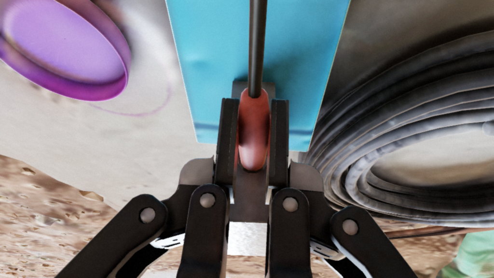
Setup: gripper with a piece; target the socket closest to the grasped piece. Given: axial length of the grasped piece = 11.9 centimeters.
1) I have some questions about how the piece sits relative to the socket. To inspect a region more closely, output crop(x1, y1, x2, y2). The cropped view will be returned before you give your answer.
crop(220, 100, 340, 220)
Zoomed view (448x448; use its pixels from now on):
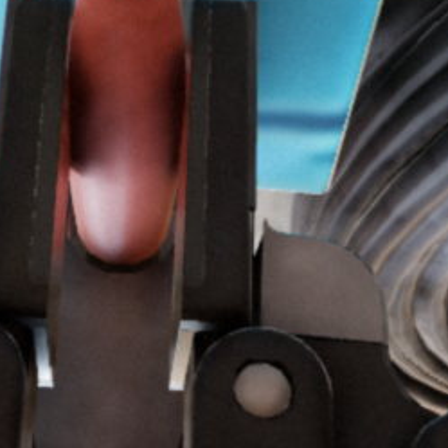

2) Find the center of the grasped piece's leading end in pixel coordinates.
(122, 232)

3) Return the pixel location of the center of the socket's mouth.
(122, 224)

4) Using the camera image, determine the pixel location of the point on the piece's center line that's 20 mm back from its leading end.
(125, 149)

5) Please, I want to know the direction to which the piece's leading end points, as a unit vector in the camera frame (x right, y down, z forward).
[0.00, 0.56, 0.83]

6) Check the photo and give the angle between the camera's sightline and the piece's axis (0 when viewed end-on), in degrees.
30

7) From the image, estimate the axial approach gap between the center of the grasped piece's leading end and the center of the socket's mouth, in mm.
2.0

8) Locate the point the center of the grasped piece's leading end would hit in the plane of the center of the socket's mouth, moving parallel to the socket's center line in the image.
(122, 239)

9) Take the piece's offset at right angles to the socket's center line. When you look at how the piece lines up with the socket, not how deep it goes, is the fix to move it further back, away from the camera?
Yes

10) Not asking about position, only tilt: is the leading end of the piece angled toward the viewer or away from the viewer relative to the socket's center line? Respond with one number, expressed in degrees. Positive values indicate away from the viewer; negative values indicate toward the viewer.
0

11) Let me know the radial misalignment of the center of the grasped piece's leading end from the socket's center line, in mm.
2.4
